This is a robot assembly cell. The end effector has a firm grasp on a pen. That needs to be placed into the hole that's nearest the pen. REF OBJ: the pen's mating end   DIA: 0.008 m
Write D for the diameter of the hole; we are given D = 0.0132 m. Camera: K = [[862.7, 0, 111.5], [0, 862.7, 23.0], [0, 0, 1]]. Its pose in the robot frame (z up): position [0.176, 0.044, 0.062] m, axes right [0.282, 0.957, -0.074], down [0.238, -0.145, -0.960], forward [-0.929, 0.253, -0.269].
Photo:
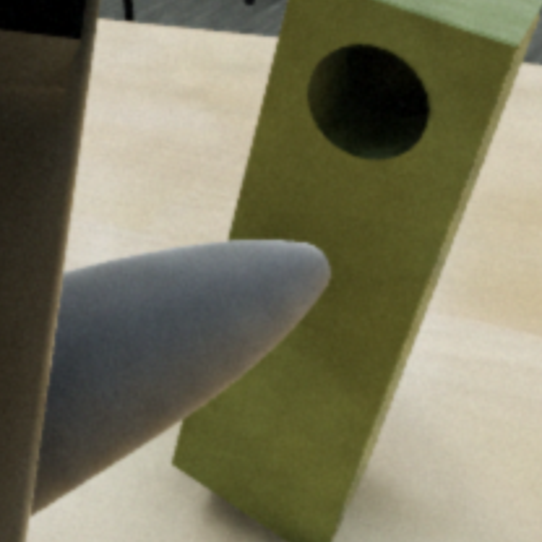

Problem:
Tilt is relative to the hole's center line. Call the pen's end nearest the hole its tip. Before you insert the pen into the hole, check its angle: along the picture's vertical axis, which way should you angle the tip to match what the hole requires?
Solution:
Up
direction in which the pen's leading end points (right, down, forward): [0.53, 0.08, 0.84]
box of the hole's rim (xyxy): [307, 44, 428, 160]
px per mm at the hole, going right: 9.4
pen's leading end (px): [308, 267]

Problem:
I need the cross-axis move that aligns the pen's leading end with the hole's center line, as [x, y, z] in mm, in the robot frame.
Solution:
[-1.4, -1.2, 7.5]

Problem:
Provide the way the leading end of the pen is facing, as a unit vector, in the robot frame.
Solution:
[-0.61, 0.71, -0.35]

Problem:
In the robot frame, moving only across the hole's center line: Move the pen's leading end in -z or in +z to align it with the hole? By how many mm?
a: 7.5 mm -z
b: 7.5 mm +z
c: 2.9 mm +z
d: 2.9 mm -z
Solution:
b
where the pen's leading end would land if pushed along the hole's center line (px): [382, 169]
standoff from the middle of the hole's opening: 22.0 mm
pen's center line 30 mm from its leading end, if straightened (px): [129, 507]

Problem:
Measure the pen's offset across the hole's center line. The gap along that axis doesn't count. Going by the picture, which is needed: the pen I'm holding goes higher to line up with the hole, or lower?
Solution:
higher

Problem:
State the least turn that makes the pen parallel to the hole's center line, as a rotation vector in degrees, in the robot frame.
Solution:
[16, 13, -1]
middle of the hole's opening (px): [366, 103]
